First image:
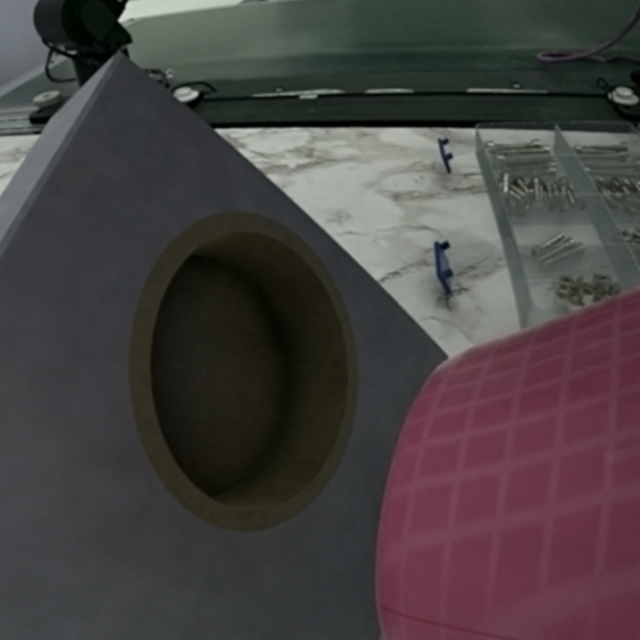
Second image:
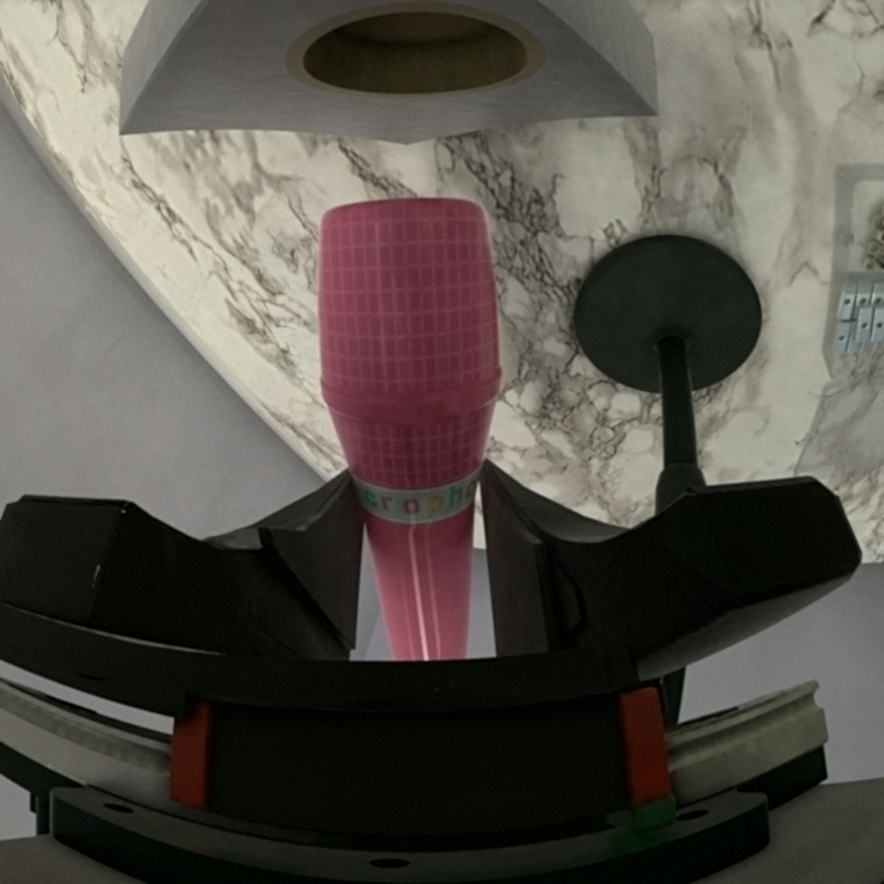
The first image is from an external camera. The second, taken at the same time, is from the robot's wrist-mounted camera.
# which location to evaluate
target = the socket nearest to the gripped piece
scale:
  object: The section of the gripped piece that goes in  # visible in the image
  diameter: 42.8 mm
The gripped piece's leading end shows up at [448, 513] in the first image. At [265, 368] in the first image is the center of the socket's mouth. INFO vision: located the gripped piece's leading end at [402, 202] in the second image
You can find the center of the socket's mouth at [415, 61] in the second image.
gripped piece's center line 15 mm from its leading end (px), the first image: [561, 511]
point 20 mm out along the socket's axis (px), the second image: [416, 150]
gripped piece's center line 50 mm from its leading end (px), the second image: [411, 393]
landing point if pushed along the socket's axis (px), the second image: [401, 94]
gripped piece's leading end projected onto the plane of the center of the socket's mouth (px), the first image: [281, 504]

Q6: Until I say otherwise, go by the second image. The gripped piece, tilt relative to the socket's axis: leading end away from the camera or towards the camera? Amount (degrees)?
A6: towards, 1.4 degrees

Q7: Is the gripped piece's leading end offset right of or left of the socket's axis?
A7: left

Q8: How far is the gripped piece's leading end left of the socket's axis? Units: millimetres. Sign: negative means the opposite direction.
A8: 3.1

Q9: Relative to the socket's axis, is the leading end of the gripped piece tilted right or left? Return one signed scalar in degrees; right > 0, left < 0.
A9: -0.9

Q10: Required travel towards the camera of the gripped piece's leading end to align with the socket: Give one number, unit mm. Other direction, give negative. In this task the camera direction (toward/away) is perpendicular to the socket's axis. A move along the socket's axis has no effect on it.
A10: 21.6
